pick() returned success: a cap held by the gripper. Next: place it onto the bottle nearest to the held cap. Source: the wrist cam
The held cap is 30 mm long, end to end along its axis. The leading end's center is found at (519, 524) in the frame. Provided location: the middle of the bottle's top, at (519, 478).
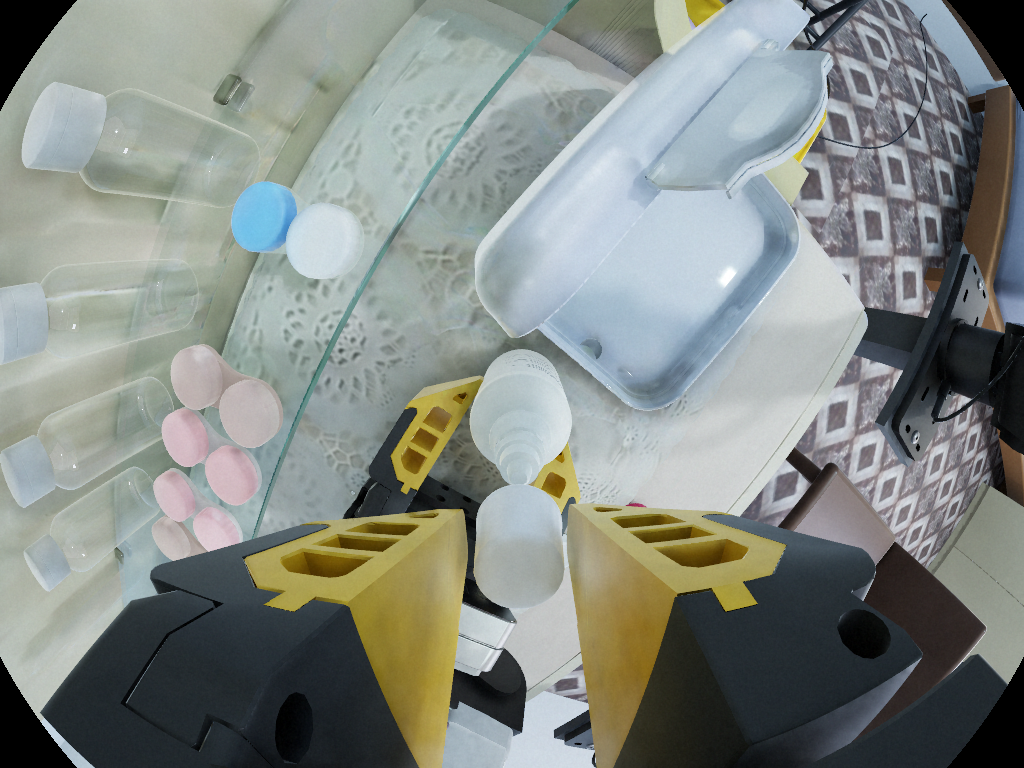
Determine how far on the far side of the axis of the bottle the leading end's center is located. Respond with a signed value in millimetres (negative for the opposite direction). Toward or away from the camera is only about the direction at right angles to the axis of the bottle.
8
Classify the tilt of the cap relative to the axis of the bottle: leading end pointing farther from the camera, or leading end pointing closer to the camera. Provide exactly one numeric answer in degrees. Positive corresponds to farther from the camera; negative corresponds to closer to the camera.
13
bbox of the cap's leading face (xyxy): [476, 484, 561, 561]
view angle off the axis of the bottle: 28°
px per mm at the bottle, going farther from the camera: 2.8
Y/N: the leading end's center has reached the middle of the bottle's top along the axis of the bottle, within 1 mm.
no
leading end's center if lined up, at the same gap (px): (519, 502)
